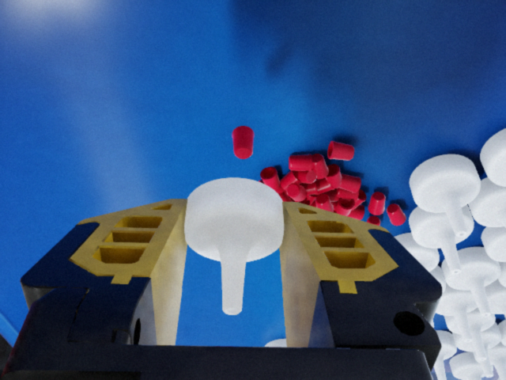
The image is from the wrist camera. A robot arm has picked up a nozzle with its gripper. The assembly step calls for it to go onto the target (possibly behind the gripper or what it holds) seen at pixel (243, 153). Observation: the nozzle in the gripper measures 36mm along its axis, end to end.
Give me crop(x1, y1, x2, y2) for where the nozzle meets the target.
crop(160, 120, 360, 320)
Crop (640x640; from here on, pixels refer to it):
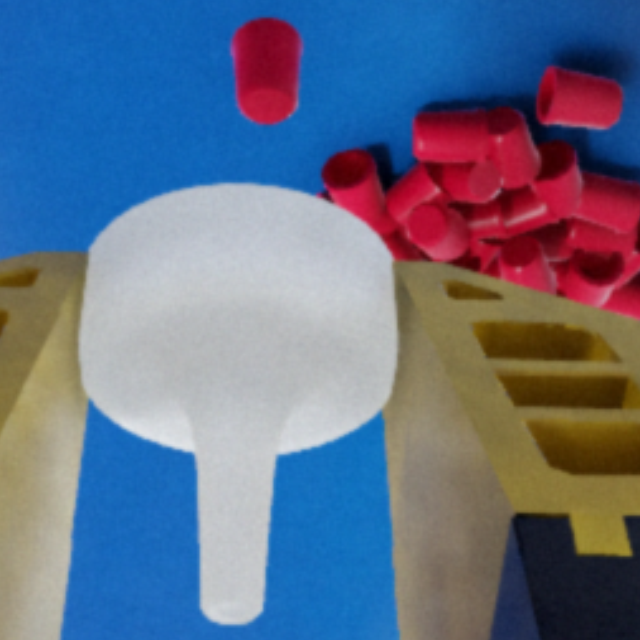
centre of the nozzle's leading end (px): (240, 284)
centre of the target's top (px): (267, 106)
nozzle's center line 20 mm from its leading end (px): (235, 455)
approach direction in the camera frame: [-0.02, -0.75, 0.66]
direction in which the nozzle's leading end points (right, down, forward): [0.00, -0.78, 0.63]
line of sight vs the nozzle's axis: 53°
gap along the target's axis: 2.91 cm
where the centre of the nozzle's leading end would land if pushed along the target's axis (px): (242, 84)
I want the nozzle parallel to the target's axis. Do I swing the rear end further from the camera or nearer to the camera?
nearer
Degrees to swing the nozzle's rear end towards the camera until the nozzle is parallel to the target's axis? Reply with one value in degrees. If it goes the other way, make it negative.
+3
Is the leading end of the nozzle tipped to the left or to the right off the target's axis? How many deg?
right, 1°
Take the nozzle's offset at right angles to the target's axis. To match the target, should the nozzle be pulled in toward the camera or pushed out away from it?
Pushed out
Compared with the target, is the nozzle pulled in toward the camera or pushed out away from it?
Pulled in
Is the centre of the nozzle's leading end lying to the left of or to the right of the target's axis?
left
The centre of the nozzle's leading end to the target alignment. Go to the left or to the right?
right
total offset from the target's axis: 0.45 cm
